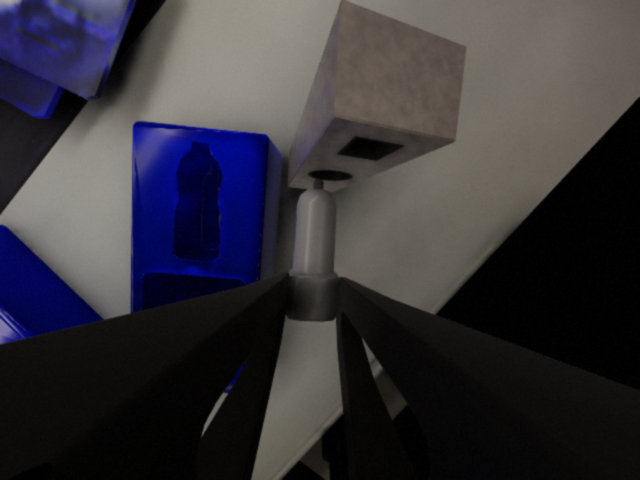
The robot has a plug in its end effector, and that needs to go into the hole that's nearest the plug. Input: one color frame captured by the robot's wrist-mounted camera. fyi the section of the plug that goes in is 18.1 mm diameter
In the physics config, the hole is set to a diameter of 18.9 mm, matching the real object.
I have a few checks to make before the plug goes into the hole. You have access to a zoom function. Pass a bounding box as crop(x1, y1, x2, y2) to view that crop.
crop(210, 100, 440, 330)
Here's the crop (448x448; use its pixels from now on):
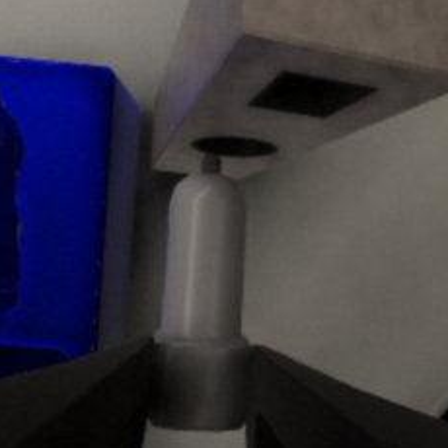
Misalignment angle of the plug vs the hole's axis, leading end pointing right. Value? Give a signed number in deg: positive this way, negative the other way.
0
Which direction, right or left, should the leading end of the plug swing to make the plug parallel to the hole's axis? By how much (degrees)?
0 deg
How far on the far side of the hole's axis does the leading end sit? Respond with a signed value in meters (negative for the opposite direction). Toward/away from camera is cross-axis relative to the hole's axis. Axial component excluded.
-0.0075
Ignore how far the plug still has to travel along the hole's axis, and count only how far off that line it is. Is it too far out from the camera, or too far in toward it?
Too far in toward the camera, 7.5 mm.
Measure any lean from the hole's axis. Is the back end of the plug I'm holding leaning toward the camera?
Yes.
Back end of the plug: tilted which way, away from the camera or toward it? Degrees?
Toward the camera, 6°
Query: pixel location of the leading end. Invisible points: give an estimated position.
(211, 153)
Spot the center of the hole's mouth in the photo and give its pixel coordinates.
(234, 148)
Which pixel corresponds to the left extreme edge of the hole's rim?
(196, 145)
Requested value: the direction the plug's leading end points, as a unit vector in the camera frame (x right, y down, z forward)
[0.06, -1.00, 0.02]
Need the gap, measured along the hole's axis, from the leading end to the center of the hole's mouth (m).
0.0034 m
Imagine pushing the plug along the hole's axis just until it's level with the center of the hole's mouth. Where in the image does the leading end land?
(212, 138)
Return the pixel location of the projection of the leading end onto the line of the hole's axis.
(233, 161)
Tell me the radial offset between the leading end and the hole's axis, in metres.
0.0092 m
